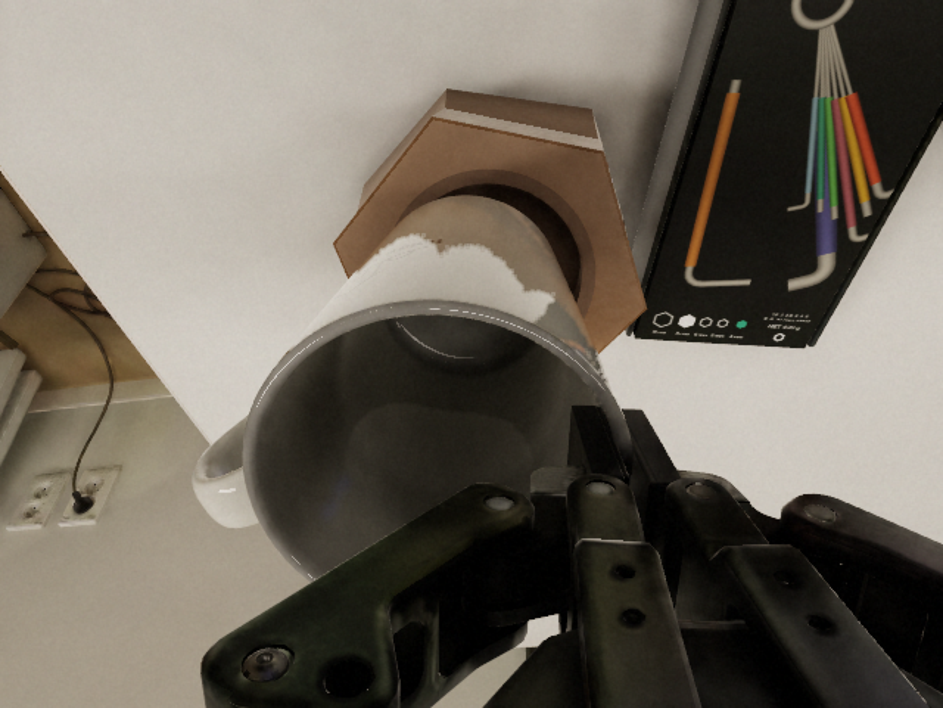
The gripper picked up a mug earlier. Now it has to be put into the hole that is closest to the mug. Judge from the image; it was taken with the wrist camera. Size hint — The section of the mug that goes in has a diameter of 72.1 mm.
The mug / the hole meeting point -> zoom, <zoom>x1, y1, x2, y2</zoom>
<zoom>200, 20, 740, 560</zoom>
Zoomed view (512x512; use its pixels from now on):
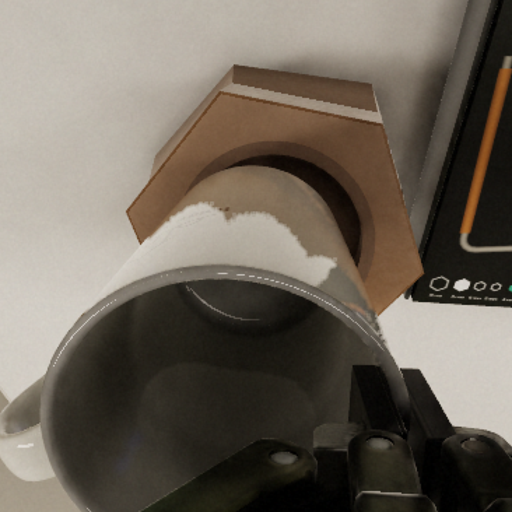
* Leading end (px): [253, 252]
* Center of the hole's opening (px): [273, 242]
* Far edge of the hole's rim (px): [250, 317]
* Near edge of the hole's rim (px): [300, 158]
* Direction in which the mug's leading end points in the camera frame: [0.05, -0.42, 0.91]
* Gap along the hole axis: 14.9 mm
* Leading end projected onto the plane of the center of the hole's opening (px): [257, 241]

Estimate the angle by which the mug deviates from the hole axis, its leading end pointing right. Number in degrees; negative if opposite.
-4

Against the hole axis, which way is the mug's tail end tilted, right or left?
Right
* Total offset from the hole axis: 7.0 mm
